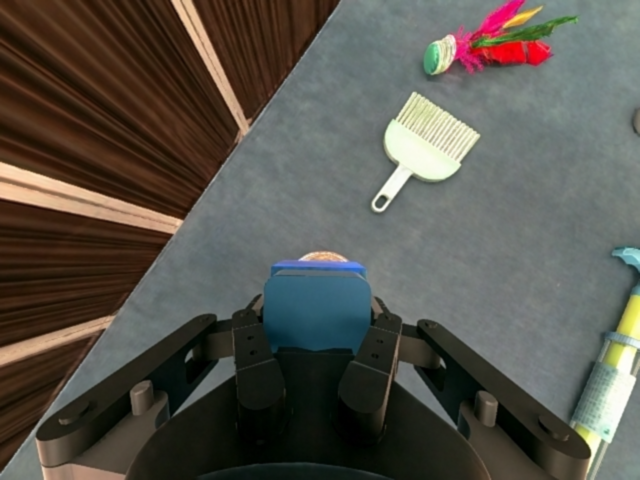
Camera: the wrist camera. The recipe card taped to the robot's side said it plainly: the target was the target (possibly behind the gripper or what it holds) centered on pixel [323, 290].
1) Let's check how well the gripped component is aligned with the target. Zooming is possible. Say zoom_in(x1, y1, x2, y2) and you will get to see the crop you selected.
zoom_in(230, 210, 390, 370)
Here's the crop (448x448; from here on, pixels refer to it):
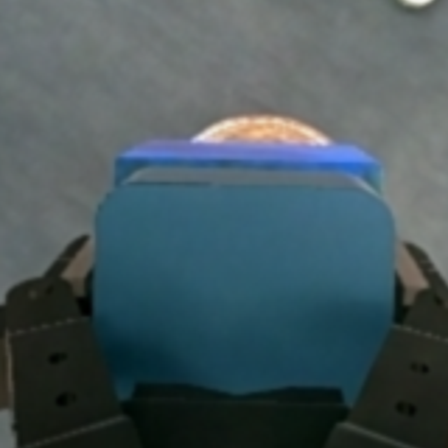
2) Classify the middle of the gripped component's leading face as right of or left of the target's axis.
left
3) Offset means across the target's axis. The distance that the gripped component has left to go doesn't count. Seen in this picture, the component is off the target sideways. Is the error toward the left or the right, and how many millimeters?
Toward the left, 3.9 mm
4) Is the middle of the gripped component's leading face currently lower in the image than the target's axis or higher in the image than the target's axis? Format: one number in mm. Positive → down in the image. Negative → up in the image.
1.1
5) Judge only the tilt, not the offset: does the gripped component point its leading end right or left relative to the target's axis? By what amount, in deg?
0°
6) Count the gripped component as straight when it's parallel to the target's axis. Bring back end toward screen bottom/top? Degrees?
Toward screen top, 7°
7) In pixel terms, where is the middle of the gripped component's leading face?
(248, 246)
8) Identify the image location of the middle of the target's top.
(260, 224)
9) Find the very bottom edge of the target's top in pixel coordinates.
(261, 340)
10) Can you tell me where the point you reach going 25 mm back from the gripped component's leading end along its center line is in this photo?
(246, 276)
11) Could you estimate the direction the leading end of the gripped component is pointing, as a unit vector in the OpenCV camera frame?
[0.02, 0.00, 1.00]
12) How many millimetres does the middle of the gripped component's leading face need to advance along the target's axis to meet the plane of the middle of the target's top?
Can't tell exactly when looking along the axis: probably 29 to 51 mm. A look from the side would help.
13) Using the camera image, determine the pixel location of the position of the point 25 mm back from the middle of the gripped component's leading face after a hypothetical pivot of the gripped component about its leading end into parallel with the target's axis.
(247, 263)
